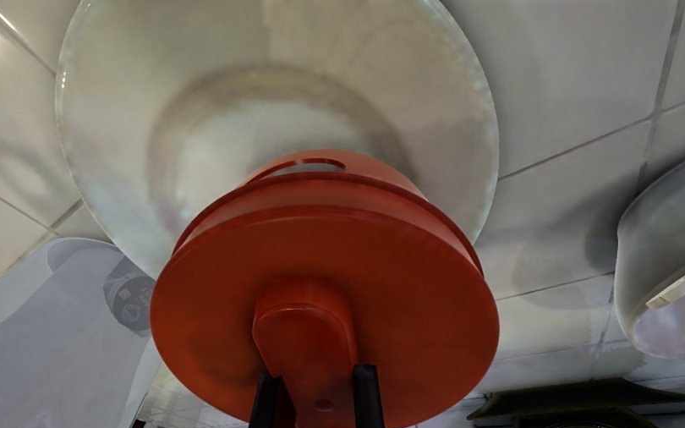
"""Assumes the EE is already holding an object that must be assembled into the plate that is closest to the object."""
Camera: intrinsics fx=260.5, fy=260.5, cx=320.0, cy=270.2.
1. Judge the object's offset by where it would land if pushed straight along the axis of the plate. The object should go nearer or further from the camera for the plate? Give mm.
Nearer, 8.2 mm.

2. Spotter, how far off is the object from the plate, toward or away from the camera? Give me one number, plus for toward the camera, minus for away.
-8.2 mm

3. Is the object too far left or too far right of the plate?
right

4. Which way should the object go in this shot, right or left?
It should go left.

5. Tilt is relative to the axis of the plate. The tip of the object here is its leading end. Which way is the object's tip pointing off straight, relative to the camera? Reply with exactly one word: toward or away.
away

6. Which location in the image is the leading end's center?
(325, 267)

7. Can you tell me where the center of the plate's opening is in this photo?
(283, 231)

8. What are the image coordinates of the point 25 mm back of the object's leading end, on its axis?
(323, 297)

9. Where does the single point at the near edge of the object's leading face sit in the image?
(353, 151)

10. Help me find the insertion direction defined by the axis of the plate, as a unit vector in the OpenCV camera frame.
[0.07, -0.72, 0.69]

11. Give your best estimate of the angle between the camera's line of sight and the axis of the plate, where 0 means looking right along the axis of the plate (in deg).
39

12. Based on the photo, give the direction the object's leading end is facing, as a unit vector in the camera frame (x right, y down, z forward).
[0.05, -0.58, 0.81]

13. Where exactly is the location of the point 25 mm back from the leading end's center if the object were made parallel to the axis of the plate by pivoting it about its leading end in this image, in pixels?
(323, 304)

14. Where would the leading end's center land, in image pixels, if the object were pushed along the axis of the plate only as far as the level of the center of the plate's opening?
(327, 250)
